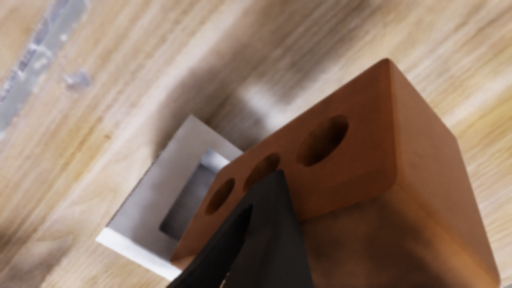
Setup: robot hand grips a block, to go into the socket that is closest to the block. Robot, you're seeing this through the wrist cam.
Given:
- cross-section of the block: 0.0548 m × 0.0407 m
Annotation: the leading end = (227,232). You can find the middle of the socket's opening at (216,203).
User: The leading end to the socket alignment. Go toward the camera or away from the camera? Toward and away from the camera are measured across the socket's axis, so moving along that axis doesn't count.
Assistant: away

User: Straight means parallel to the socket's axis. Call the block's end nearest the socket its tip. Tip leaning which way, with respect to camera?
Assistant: Toward the camera.

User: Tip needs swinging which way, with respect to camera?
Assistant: Away from the camera.

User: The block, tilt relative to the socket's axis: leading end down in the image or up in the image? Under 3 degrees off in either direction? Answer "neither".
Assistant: neither

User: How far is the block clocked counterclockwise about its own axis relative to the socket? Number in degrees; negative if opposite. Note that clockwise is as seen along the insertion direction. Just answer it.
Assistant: -2

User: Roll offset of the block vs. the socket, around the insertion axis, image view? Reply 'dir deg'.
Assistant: cw 2

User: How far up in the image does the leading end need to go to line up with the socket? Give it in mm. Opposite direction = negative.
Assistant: 16

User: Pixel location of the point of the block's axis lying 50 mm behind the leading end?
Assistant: (299,205)

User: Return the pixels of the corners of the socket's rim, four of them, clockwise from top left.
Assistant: (208,146), (260,184), (226,269), (157,229)

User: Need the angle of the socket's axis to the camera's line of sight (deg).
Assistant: 28 degrees

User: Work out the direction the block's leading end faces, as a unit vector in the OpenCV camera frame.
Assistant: [-0.61, 0.42, 0.67]

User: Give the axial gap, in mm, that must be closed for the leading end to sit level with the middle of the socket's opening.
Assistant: 15 mm

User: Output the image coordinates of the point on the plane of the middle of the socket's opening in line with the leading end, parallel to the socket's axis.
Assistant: (215,236)
